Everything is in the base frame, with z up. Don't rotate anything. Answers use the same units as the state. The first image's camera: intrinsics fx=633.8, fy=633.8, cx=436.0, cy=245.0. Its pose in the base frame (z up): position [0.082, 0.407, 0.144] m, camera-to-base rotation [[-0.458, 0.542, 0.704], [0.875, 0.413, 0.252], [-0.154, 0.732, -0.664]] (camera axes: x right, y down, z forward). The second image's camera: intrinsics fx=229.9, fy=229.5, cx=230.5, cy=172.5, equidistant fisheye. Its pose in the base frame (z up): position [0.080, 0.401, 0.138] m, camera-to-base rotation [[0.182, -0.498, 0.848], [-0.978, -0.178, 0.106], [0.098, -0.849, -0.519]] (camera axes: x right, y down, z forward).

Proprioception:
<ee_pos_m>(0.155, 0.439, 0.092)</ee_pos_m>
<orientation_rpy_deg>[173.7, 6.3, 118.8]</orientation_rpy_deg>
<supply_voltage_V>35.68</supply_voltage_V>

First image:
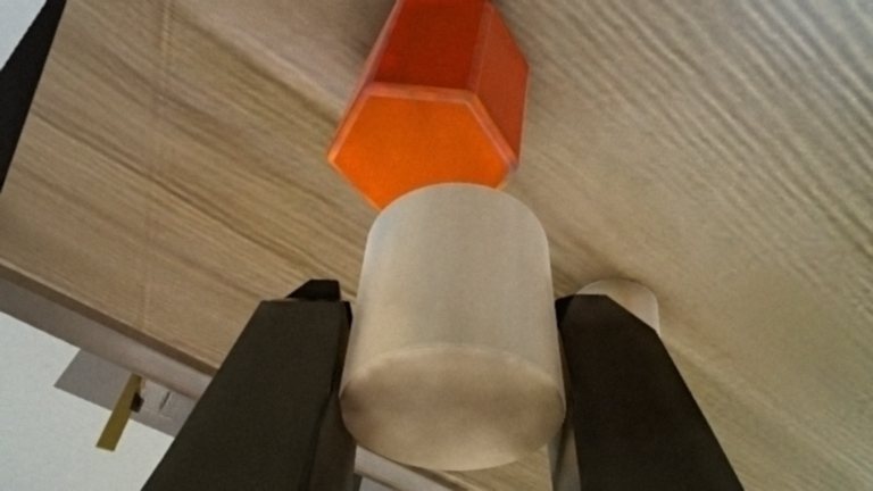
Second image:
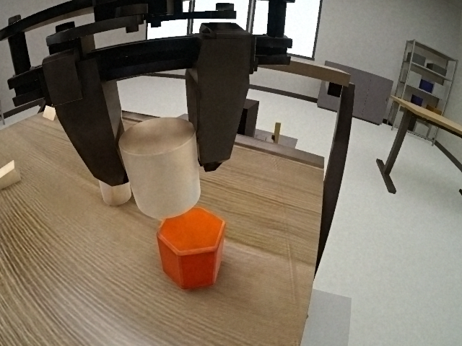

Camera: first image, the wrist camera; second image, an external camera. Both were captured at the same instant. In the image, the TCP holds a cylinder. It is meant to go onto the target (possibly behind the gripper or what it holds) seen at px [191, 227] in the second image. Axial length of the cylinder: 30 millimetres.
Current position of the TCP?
(0.155, 0.439, 0.092)
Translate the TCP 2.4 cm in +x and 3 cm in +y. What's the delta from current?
(0.024, 0.030, 0.000)
